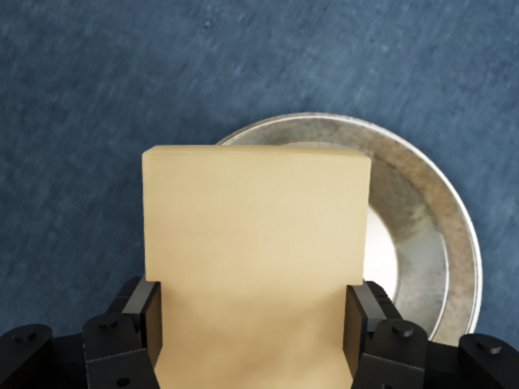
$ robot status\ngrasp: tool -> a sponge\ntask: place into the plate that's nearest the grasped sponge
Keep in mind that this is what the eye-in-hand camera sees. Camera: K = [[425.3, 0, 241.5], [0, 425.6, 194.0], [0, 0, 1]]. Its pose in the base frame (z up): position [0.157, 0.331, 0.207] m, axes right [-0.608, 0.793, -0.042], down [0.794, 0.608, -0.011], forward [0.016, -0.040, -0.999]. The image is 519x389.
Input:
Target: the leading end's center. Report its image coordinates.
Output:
(253, 283)
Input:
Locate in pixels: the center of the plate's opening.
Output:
(314, 275)
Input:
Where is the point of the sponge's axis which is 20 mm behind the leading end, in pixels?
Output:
(253, 308)
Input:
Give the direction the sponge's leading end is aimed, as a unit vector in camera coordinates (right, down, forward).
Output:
[0.03, -0.20, 0.98]
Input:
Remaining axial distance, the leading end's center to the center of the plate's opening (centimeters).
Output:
Can't tell exactly when looking along the axis: roughly 1.10 to 3.00 cm. A side view would settle it.
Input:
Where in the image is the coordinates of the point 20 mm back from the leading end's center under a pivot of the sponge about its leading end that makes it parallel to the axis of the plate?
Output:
(252, 295)
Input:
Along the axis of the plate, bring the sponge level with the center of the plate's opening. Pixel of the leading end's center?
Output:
(253, 273)
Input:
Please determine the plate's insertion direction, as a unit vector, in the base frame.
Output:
[0.00, 0.00, -1.00]
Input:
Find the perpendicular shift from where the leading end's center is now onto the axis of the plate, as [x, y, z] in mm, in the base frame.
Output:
[-14.6, 20.5, 0.0]
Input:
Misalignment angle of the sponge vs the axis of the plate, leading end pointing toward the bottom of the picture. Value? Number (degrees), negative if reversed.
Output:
-12
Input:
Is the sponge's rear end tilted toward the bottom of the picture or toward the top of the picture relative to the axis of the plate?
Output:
Down
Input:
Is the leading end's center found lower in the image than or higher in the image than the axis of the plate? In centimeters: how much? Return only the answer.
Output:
Higher, 0.09 cm
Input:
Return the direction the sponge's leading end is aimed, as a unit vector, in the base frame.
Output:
[-0.16, -0.14, -0.98]
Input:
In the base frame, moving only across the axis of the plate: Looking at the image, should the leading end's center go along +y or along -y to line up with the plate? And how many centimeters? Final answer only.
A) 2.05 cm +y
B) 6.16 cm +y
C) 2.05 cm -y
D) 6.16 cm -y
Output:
A
